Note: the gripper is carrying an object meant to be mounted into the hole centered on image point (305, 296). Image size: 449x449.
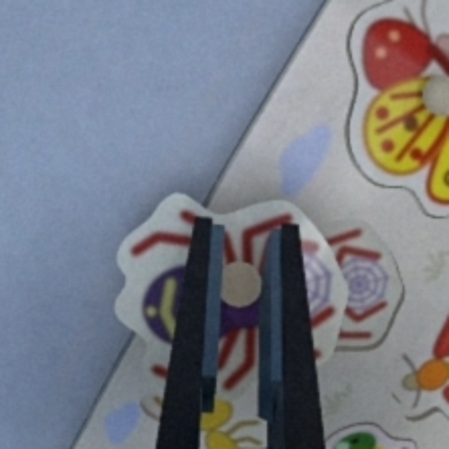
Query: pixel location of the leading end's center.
x=229, y=295
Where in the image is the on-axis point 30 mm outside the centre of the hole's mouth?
x=319, y=346
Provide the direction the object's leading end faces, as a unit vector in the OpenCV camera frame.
[-0.10, 0.03, 0.99]
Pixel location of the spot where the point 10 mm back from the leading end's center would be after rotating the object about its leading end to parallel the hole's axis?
x=229, y=312
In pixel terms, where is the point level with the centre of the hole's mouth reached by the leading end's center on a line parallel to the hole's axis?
x=229, y=269
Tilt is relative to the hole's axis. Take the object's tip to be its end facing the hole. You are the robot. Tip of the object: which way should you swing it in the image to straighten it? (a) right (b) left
a
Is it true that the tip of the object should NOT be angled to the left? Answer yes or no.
yes
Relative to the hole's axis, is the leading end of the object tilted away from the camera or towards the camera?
away
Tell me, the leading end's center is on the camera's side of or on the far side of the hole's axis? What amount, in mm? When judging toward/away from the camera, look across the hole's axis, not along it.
14 mm to the camera's side
